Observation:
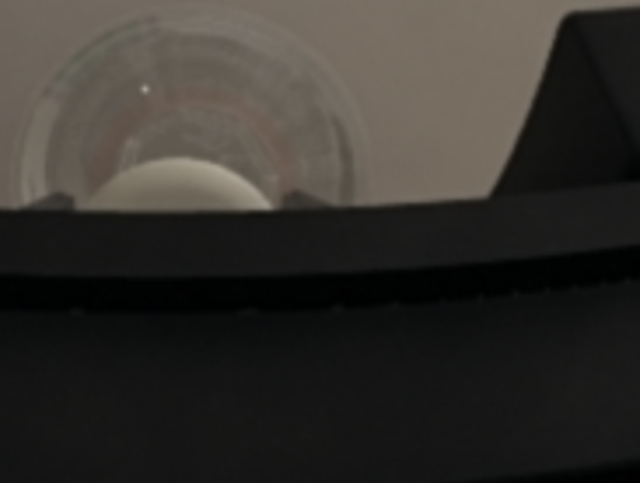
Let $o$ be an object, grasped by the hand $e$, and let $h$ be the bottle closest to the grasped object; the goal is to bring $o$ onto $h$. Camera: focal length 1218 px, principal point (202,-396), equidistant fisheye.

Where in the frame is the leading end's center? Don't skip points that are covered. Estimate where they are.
(178,262)
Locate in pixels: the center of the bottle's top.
(194,189)
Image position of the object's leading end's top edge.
(178,158)
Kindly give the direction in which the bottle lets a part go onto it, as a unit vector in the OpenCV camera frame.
[-0.02, 0.42, 0.91]
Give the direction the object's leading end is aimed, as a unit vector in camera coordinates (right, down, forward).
[-0.02, 0.44, 0.90]
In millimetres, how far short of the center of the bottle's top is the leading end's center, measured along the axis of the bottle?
Unclear from nearly end-on: probably 0 to 15 mm. A look from the side would help.
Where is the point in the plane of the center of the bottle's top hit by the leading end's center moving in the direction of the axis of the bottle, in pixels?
(178,256)
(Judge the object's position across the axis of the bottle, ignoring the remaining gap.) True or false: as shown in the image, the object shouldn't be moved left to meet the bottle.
True
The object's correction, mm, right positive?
2 mm
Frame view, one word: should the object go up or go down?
up
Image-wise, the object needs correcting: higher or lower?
Higher
